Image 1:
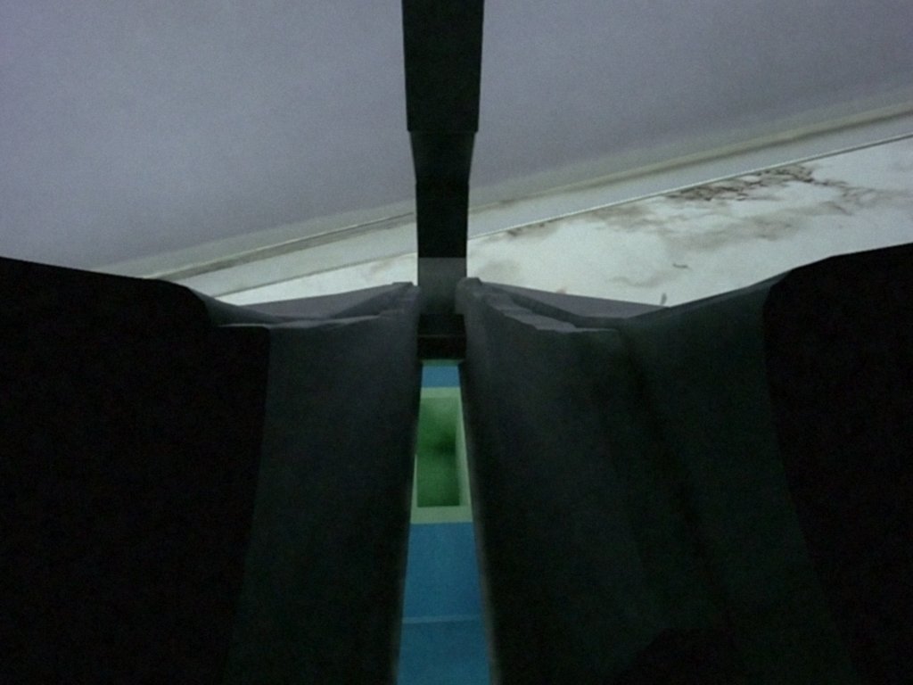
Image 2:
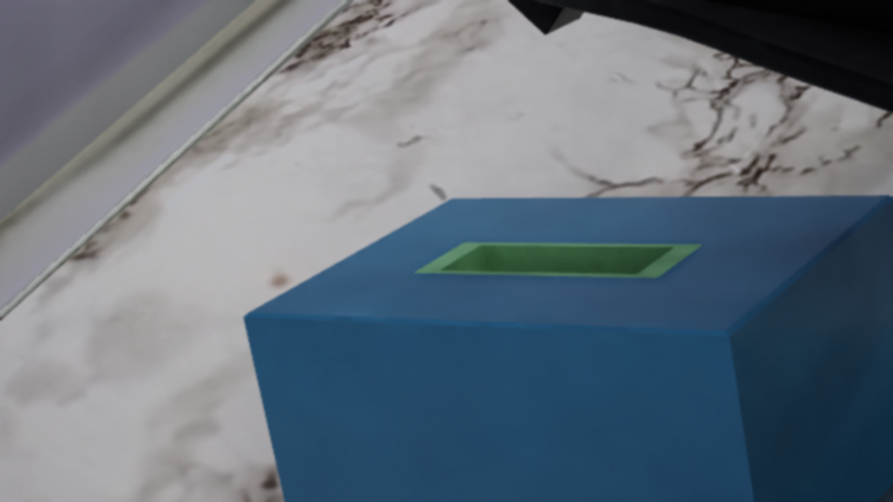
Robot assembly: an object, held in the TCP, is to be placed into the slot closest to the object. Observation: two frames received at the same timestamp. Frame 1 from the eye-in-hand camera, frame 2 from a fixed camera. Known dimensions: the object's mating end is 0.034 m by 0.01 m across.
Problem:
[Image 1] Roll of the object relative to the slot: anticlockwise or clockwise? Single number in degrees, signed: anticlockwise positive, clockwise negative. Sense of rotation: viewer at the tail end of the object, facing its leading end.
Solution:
-2

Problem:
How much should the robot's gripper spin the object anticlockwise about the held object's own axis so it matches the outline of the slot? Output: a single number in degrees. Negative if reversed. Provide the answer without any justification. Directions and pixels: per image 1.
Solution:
+2

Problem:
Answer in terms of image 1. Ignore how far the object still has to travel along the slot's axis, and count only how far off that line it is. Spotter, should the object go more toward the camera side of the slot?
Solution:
No

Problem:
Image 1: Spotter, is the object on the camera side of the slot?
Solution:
Yes

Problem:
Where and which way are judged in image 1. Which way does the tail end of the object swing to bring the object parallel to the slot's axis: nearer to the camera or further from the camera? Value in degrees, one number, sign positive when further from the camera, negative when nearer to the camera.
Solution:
0

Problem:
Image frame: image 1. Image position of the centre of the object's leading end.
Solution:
(442,365)

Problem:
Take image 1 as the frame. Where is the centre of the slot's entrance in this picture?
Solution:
(439,446)

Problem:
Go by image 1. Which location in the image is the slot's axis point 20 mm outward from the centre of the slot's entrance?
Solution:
(440,394)

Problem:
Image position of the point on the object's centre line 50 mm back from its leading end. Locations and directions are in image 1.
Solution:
(442,109)

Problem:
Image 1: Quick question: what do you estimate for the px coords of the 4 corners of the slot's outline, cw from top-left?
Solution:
(416,397), (458,397), (468,505), (416,507)

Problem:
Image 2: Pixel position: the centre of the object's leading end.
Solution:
(562,26)

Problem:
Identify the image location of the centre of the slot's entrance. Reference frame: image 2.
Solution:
(554,259)

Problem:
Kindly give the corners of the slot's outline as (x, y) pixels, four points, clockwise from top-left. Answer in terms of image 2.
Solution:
(439,270), (480,245), (674,247), (636,274)

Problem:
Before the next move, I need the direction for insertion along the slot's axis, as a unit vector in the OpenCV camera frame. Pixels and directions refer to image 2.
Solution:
[0.18, 0.94, 0.27]

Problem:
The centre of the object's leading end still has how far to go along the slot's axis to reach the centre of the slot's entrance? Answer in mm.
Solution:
37.3 mm

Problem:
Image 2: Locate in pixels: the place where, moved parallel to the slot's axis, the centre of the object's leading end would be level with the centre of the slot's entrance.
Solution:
(601,260)

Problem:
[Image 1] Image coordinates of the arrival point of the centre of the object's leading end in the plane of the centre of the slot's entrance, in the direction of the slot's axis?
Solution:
(439,474)
